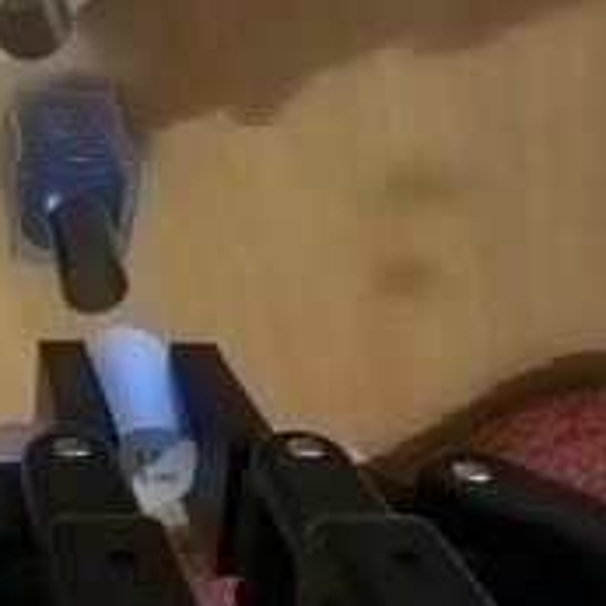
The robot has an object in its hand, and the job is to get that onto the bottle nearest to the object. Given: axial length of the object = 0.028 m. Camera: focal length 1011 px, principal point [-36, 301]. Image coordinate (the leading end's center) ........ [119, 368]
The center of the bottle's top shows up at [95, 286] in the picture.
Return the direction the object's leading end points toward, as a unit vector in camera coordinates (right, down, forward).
[-0.01, -0.50, 0.87]
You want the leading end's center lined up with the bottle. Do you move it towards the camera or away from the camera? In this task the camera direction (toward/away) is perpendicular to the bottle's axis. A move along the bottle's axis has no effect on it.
Towards
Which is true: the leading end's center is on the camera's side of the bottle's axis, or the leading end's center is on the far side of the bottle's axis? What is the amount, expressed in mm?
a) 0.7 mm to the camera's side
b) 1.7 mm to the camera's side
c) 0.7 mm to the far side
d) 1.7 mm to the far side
d
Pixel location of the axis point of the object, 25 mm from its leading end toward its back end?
[143, 459]
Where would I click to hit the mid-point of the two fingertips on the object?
[122, 394]
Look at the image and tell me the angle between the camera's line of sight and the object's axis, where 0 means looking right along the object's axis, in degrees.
35°
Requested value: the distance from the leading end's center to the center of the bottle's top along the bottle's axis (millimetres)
23.4 mm
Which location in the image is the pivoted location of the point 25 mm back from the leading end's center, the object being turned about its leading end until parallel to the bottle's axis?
[147, 469]
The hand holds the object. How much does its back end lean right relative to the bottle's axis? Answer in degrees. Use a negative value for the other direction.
-1
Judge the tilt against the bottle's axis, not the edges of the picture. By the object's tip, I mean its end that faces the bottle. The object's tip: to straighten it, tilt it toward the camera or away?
Toward, by 5°.
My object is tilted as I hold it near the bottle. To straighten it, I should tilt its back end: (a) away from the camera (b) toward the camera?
a
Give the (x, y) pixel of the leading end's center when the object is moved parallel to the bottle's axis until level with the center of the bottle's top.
[98, 293]
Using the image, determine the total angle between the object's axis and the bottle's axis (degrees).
5°
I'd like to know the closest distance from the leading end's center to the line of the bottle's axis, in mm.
1.8 mm
